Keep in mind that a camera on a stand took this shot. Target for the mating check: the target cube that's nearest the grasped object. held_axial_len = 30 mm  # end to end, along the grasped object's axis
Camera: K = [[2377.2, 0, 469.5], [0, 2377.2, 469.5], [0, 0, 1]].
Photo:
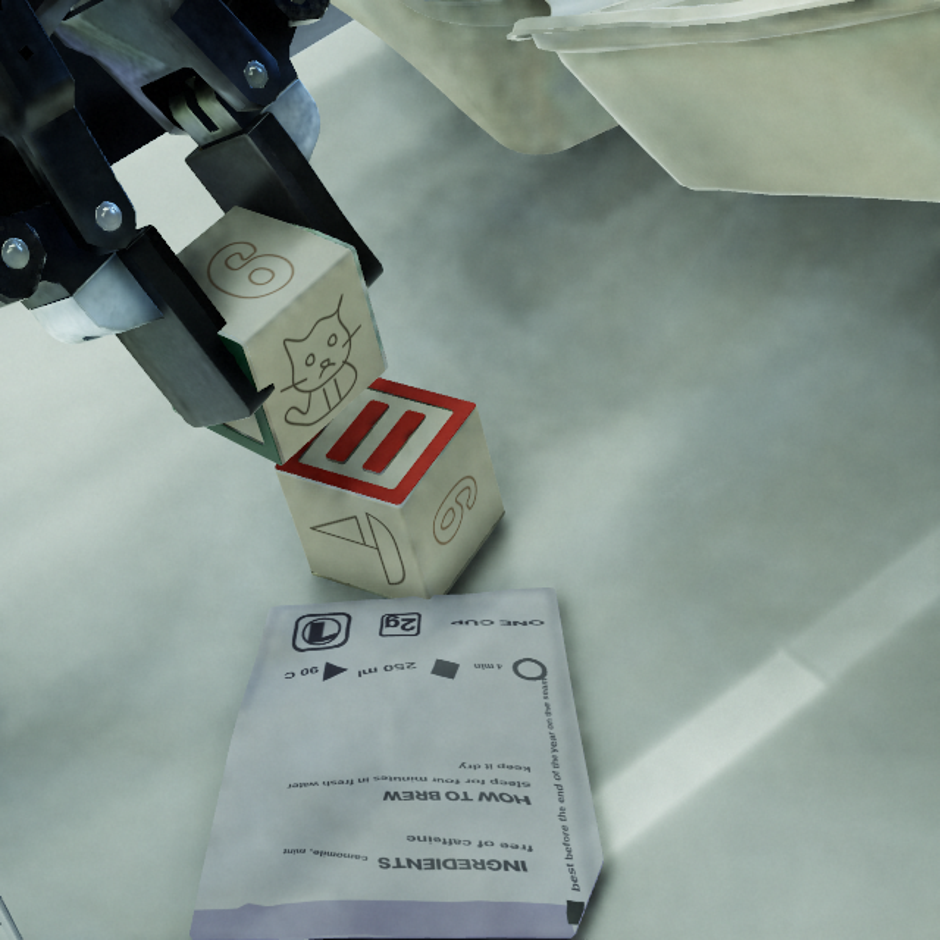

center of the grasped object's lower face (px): (281, 390)
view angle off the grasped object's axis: 50°
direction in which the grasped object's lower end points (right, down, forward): [0.18, 0.70, 0.69]

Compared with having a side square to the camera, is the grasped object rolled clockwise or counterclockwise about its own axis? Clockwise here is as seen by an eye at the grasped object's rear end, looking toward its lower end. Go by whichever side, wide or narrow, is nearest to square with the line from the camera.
counterclockwise
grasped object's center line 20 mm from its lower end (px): (255, 311)
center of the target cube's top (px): (375, 434)

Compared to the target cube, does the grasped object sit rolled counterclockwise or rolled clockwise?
clockwise

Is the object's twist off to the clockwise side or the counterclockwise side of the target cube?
clockwise

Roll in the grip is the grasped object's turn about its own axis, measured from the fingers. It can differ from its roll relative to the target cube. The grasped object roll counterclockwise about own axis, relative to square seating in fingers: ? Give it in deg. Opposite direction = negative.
-7

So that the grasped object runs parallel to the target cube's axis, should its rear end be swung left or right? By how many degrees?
1° left

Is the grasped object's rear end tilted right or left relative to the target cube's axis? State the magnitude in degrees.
1° right
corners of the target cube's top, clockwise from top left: (351, 368), (478, 401), (400, 505), (271, 467)

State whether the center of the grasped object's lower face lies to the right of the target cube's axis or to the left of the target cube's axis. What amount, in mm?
14.3 mm left

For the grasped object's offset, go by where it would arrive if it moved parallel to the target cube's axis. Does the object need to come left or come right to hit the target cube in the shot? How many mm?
Right, 14.3 mm
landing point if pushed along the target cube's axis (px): (301, 449)
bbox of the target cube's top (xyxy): [271, 368, 478, 505]
